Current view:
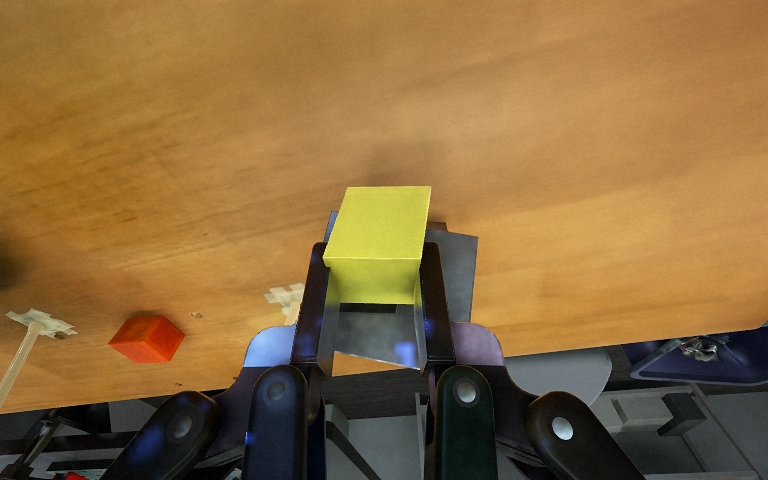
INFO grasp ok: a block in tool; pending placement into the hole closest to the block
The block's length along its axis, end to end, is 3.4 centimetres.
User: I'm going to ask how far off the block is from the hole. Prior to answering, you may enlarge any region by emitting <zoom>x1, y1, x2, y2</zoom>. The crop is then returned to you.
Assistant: <zoom>220, 170, 440, 390</zoom>
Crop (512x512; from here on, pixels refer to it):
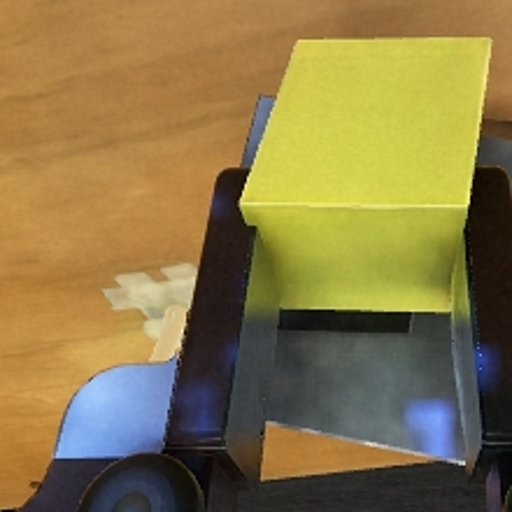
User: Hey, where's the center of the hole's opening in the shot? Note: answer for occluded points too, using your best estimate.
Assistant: [343, 247]
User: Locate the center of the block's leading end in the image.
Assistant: [381, 234]
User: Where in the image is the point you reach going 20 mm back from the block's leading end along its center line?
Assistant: [377, 171]
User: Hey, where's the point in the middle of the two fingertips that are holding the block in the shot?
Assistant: [366, 201]
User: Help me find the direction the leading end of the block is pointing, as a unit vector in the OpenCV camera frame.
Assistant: [0.03, 0.56, 0.83]
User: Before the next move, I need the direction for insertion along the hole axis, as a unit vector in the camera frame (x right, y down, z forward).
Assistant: [0.00, 0.31, 0.95]
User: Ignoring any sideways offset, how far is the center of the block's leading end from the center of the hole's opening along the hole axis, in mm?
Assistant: Can't tell exactly when looking along the axis: probably 1 to 14 mm. A side view would settle it.
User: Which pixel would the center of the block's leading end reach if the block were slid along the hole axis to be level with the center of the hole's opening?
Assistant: [381, 243]
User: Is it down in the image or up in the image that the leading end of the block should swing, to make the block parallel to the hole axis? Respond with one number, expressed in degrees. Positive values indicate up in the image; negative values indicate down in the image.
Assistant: 15
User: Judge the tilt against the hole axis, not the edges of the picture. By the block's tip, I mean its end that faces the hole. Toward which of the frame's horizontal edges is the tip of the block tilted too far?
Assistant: Toward the bottom edge
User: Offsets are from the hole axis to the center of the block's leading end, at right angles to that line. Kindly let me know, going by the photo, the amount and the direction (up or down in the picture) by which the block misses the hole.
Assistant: Up, 0.7 mm
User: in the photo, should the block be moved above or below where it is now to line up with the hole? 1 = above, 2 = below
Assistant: 2
